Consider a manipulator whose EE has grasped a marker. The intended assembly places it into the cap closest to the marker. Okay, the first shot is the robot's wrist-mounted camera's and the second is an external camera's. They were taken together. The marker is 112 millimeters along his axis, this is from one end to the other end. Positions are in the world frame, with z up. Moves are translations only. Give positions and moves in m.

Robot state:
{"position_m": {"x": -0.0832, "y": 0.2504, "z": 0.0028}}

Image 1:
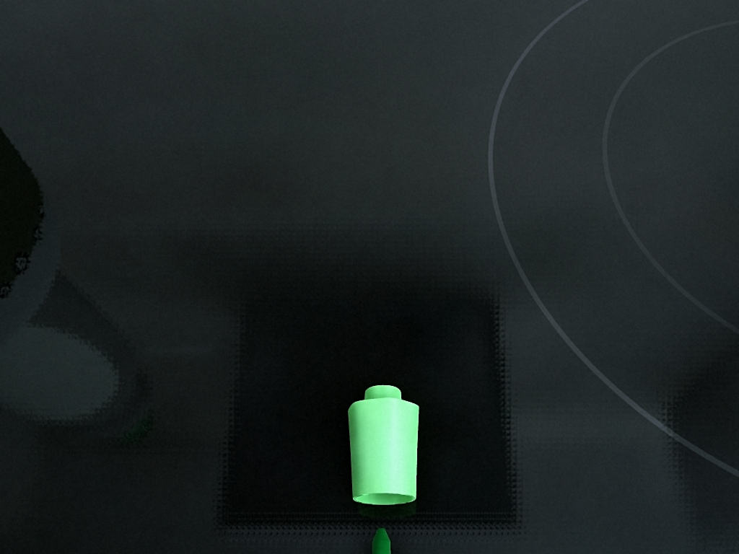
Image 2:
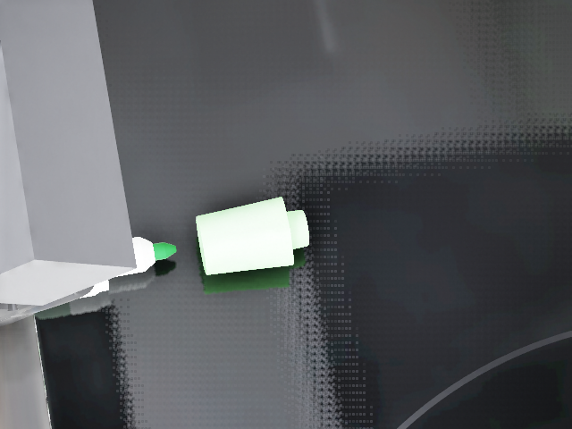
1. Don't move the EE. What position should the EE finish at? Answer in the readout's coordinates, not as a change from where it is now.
{"x": -0.0832, "y": 0.2504, "z": 0.0028}
